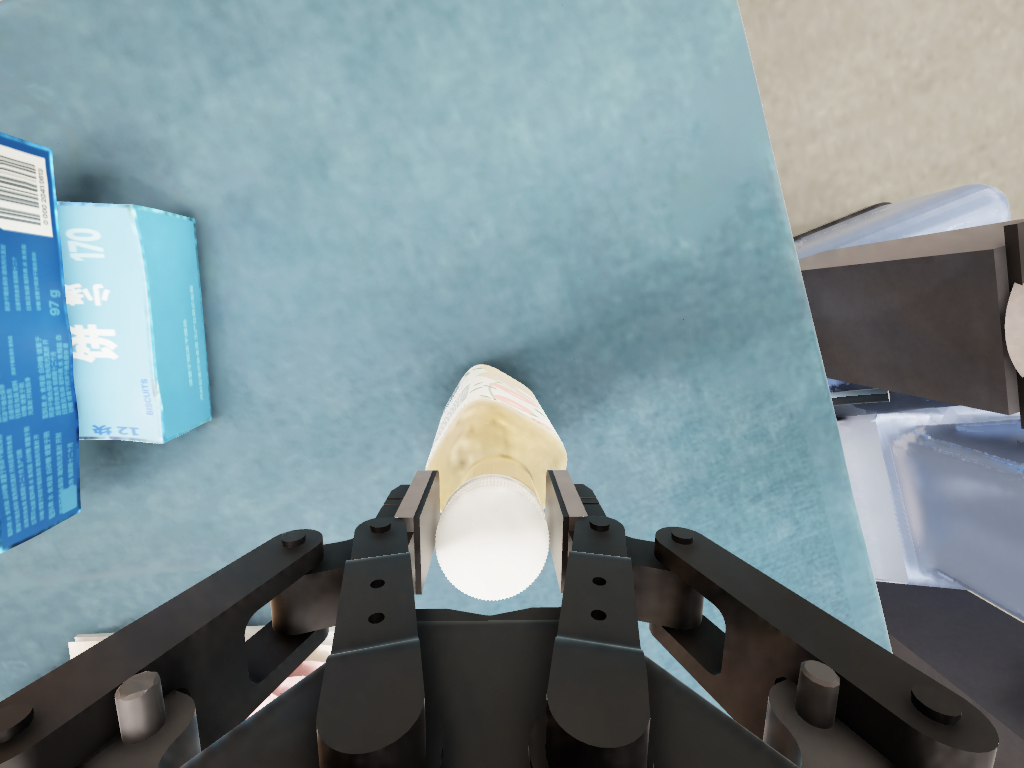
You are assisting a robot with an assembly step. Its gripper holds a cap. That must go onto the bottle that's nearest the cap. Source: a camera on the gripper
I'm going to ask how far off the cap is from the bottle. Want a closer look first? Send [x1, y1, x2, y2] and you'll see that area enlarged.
[390, 410, 590, 610]
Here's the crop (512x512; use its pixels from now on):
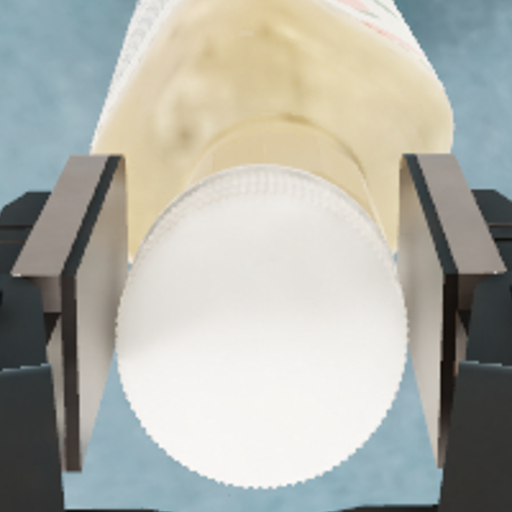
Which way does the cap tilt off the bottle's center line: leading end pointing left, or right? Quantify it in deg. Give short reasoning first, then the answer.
Leading end at [263, 302]
10 mm back along its center line: [262, 319]
If it were straight, that would be at [265, 339]
The difference has a component of 1.2 px left
At about 7.71 px/mm, that's 1.2 / 7.71 = 0.2 mm
Its back end leans asin(0.2 / 10) = 1° that way, so its leading end points right
Answer: right, 1 degree
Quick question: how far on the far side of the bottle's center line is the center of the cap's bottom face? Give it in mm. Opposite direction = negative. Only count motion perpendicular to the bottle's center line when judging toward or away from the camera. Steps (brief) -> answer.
Leading end at [263, 302], bottle at [281, 270]
Gap along the axis ≈ 9.4 mm
Pushed straight on, it lands at [261, 271]
Its miss has a component of 1.5 px towards the camera
Scale that way ≈ 6.35 px/mm
Offset = 1.5 / 6.35 = 0.2 mm
Answer: -0.2
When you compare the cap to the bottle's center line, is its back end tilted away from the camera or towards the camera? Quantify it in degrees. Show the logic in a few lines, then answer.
If it were straight, the cap would be seen about 28° from end-on
It's seen about 13° from end-on
Its back end leans 28 - 13 = 15° towards the camera, so its leading end points away from the camera
Answer: towards, 15 degrees
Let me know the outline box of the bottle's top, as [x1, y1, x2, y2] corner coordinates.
[172, 168, 389, 370]
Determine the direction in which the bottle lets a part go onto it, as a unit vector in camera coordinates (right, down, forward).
[-0.07, -0.17, 0.98]
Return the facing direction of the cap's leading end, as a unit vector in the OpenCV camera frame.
[-0.04, 0.09, 1.00]
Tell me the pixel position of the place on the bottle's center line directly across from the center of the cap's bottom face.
[285, 301]
